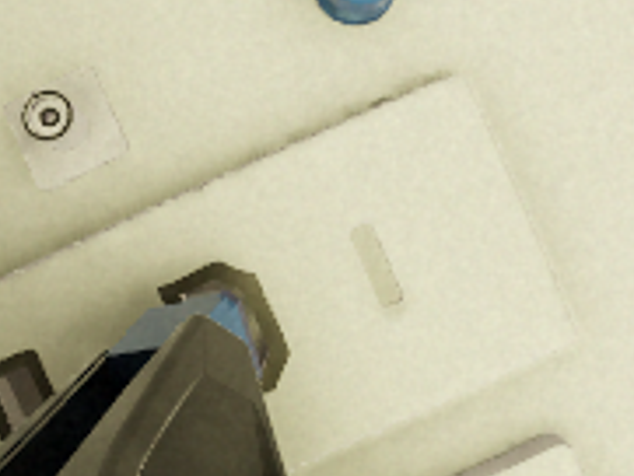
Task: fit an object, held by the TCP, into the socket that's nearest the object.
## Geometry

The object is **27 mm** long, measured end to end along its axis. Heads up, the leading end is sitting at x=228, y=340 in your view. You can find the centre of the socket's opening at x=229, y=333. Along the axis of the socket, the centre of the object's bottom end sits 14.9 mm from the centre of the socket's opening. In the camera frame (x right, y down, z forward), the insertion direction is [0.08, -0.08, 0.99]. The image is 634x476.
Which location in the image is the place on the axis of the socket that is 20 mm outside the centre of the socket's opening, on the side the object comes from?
x=224, y=343
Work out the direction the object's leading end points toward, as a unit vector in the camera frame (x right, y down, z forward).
[0.33, -0.40, 0.85]
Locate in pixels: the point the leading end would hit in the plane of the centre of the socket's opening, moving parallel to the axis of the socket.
x=230, y=333
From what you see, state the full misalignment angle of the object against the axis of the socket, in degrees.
25 deg
